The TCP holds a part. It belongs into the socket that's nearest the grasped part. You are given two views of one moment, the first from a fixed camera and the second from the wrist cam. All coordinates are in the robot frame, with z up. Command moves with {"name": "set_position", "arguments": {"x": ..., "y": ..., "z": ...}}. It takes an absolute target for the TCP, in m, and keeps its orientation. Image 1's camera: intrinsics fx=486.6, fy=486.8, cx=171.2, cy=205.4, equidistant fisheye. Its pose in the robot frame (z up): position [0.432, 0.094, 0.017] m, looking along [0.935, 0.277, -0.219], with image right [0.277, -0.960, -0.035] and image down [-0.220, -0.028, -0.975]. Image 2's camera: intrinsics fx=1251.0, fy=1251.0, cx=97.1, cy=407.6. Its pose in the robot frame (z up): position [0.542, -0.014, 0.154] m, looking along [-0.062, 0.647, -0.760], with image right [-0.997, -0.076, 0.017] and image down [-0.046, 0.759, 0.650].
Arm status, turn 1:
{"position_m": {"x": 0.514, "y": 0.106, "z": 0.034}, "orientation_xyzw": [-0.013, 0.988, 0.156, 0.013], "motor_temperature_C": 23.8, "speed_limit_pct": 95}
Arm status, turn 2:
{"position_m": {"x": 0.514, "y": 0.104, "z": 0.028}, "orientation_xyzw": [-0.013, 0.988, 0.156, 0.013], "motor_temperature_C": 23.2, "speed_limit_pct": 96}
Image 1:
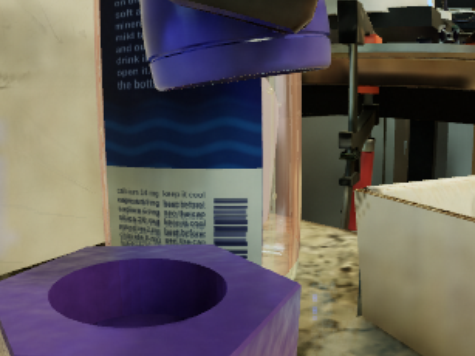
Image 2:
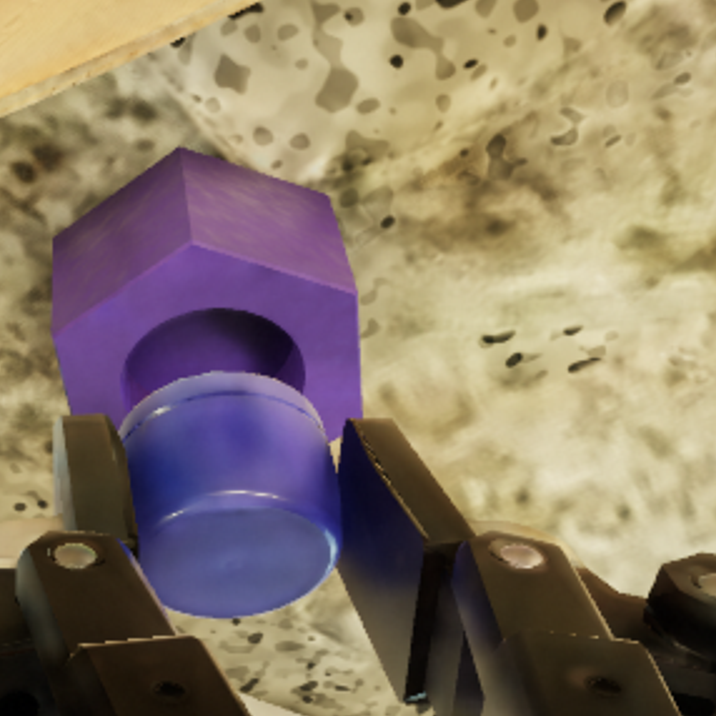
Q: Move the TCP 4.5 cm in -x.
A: {"name": "set_position", "arguments": {"x": 0.469, "y": 0.104, "z": 0.028}}
